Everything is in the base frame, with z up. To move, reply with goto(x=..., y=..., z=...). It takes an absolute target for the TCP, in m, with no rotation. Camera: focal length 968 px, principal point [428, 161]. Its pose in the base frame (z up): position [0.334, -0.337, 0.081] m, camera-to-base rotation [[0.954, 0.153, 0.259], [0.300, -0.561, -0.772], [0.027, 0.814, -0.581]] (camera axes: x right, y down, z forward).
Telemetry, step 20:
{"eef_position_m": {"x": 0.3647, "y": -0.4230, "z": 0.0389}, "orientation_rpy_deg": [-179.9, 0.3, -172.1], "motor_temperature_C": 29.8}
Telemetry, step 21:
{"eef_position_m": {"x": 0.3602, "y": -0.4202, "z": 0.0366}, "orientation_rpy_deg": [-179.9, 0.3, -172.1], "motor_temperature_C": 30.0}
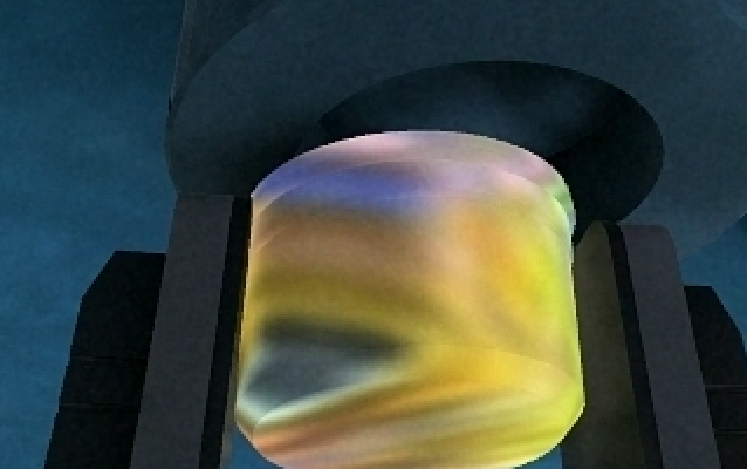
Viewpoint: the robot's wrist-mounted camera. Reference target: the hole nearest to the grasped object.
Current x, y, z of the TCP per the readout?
{"x": 0.3602, "y": -0.4202, "z": 0.0366}
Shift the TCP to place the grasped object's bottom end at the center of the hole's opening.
goto(x=0.3667, y=-0.4158, z=0.0328)
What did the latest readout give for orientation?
[-179.9, 0.3, -172.1]
